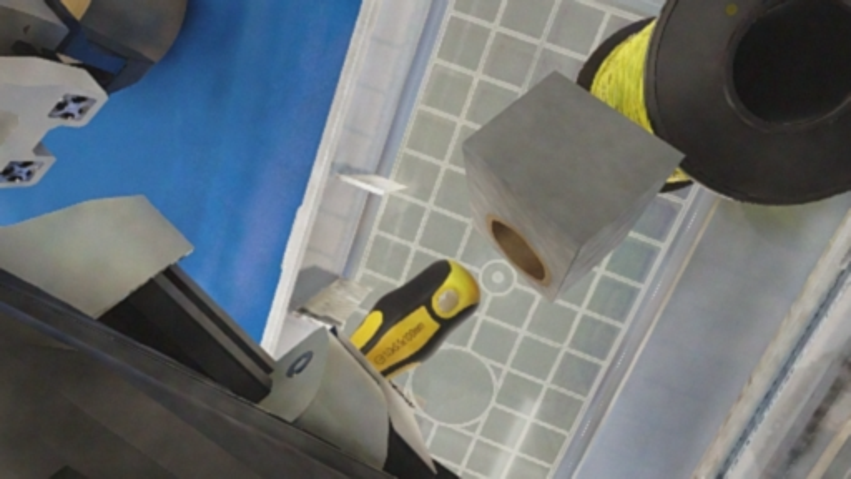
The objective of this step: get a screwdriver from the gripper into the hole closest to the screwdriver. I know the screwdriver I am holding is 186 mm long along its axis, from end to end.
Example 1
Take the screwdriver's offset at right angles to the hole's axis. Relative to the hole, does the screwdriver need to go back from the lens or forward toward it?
Forward toward the lens, 13.4 mm.
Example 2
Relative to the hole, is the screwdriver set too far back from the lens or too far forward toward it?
Too far back from the lens, 13.4 mm.
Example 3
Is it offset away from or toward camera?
Away
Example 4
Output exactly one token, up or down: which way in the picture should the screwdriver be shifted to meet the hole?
down
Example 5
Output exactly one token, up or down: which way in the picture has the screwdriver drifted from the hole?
up
